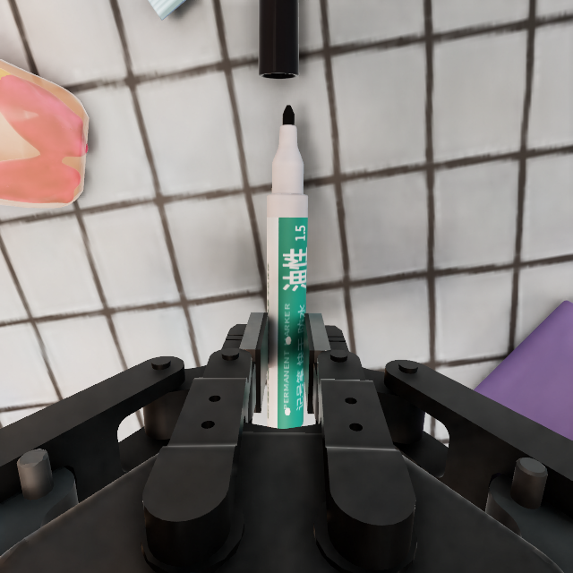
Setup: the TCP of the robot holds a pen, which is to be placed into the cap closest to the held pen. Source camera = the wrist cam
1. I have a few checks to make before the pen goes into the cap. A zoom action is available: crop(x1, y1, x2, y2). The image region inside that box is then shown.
crop(210, 30, 360, 180)
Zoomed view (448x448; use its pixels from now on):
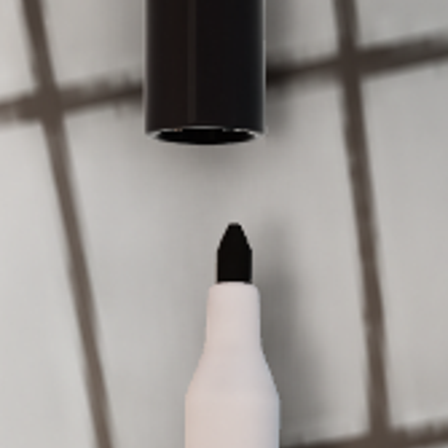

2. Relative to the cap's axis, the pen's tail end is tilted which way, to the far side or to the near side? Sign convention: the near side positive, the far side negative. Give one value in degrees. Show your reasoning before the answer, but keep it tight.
If it were straight, the pen would be seen about 86° from end-on
It's seen about 76° from end-on
Its tail end leans 86 - 76 = 10° to the near side, so its leading end points to the far side
Answer: 10

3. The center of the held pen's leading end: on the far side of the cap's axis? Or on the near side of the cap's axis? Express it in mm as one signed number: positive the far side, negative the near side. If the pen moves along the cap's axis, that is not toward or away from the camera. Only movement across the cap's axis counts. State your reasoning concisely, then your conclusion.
Leading end at (234, 224), cap at (205, 136)
Gap along the axis ≈ 10.7 mm
Pushed straight in, it lands at (234, 124)
Its miss has a component of 12.7 px to the near side
Scale that way ≈ 1.32 px/mm
Offset = 12.7 / 1.32 = 9.6 mm
Answer: -9.6

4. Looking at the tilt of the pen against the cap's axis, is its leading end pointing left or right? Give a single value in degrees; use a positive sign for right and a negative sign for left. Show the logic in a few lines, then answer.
Leading end at (234, 224)
20 mm back along its center line: (232, 398)
If it were straight, that would be at (233, 399)
The difference has a component of 1.5 px left
At about 8.08 px/mm, that's 1.5 / 8.08 = 0.2 mm
Its tail end leans asin(0.2 / 20) = 1° that way, so its leading end points right
Answer: 1

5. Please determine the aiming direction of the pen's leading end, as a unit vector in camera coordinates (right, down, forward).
[0.01, -0.99, -0.17]

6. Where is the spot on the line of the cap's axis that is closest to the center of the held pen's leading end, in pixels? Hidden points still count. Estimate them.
(205, 231)
